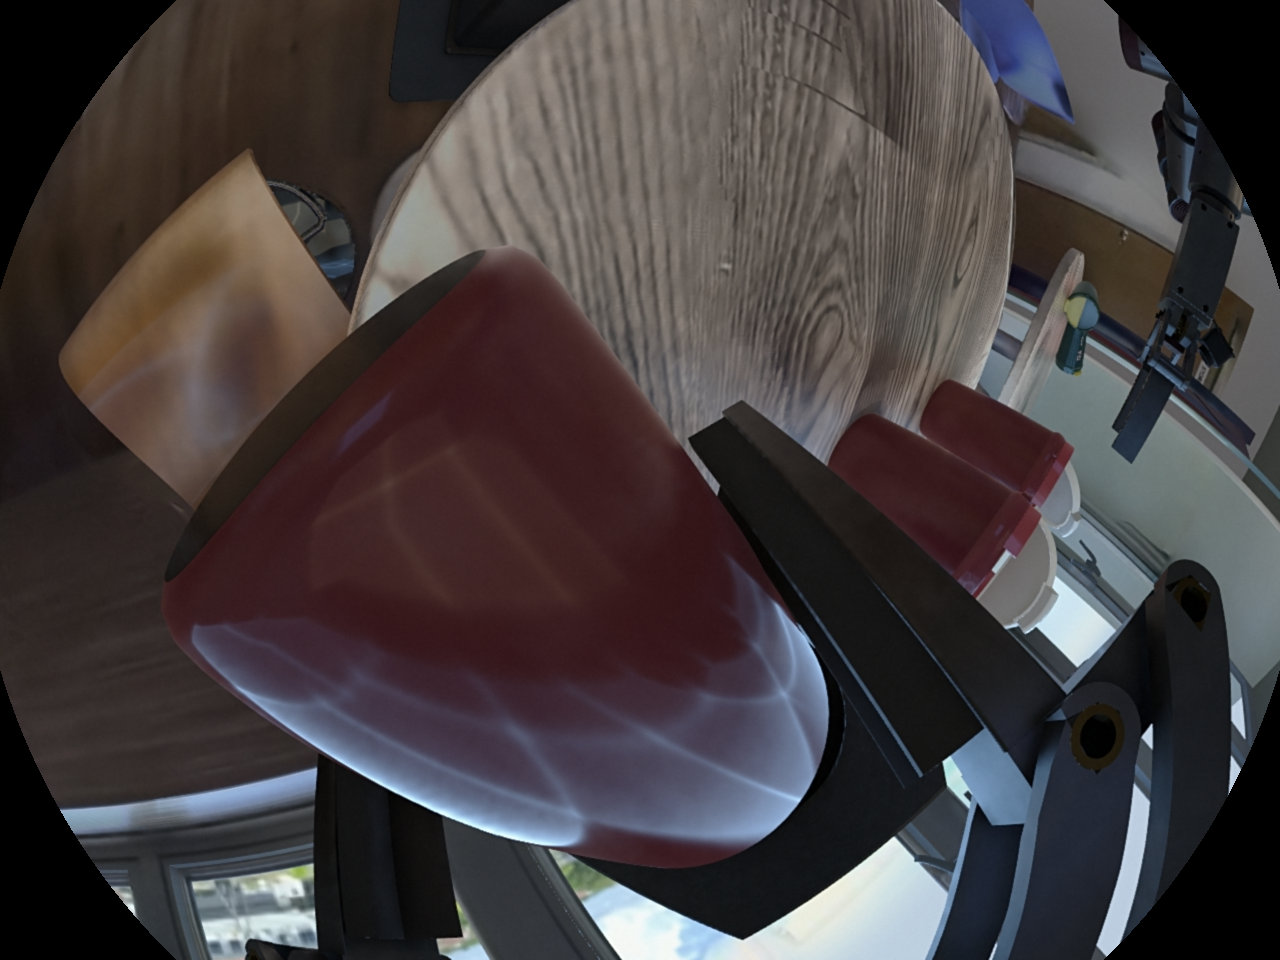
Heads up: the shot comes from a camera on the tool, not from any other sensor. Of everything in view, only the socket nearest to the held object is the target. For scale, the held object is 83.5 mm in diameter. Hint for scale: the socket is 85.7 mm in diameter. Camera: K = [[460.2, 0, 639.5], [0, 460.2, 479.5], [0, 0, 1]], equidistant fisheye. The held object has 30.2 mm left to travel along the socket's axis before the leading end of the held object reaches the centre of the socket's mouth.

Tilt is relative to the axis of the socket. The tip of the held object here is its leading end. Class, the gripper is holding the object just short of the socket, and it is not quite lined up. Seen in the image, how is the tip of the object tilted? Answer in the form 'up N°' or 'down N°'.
down 12°
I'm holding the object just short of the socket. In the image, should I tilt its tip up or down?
Up
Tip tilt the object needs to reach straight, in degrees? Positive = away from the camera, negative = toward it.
+3°
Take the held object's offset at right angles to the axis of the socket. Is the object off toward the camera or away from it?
away
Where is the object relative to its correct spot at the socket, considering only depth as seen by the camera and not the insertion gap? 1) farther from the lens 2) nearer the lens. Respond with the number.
1
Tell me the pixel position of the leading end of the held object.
(671, 718)
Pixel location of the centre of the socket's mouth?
(713, 722)
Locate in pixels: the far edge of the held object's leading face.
(549, 704)
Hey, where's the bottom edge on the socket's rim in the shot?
(700, 844)
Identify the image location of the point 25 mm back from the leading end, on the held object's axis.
(632, 691)
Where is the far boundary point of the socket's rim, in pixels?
(598, 712)
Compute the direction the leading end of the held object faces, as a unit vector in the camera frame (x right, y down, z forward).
[0.41, 0.66, 0.63]
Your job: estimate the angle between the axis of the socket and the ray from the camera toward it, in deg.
15
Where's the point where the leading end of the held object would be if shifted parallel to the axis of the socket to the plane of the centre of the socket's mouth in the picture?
(702, 720)
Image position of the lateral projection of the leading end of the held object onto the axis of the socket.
(684, 721)
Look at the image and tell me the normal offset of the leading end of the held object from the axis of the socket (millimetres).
3.7
